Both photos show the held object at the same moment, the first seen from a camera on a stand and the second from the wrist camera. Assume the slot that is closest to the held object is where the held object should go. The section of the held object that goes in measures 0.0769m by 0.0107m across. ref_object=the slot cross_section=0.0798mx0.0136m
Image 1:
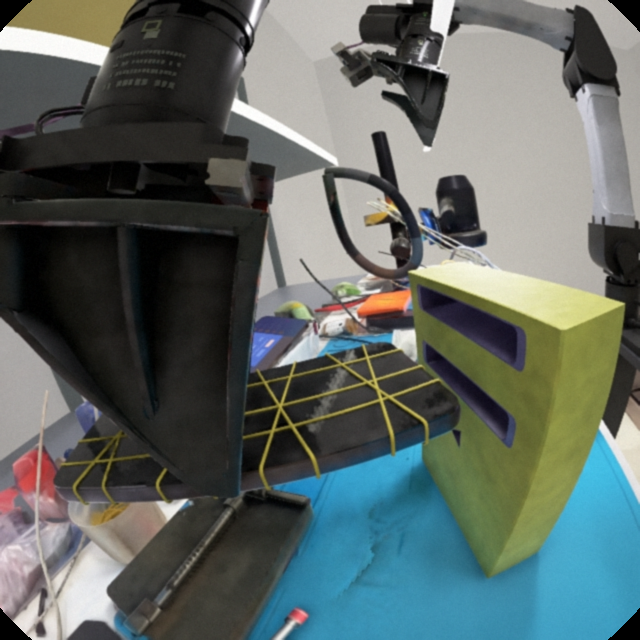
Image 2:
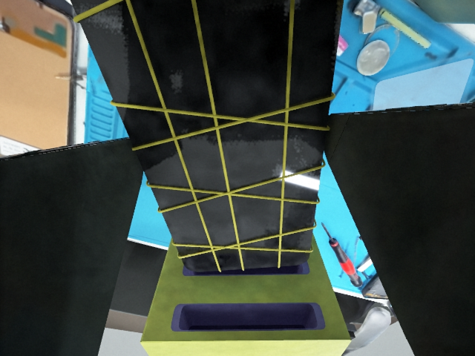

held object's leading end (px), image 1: (422, 372)
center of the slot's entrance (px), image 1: (459, 383)
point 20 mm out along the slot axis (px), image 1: (421, 394)
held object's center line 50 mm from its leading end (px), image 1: (311, 404)
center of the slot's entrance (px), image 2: (245, 265)
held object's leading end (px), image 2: (247, 264)
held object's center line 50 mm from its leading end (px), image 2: (238, 205)
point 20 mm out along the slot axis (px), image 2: (246, 247)
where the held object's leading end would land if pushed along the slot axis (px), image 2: (246, 280)
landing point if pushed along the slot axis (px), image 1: (458, 361)
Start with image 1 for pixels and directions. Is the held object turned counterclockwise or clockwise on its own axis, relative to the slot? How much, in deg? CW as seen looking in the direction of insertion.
0°
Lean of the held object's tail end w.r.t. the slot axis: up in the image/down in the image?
down
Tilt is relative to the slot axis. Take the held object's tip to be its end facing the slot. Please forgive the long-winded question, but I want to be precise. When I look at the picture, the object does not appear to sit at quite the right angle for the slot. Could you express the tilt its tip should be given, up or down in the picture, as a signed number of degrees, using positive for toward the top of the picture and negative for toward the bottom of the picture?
-2°
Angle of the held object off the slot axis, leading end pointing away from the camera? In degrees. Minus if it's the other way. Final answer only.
5
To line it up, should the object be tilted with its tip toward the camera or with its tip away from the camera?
Tilt it 5° with its tip toward the camera.
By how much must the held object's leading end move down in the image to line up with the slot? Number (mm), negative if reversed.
9.7
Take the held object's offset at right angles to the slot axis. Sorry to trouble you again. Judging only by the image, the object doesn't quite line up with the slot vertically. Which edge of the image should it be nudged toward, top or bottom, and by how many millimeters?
Bottom, 9.7 mm
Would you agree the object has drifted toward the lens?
Yes
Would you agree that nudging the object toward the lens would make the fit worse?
Yes
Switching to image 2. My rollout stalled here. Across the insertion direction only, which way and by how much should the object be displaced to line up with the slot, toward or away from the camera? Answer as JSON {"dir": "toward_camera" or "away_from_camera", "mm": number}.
{"dir": "away_from_camera", "mm": 11.4}
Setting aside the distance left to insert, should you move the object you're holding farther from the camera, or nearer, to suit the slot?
Farther
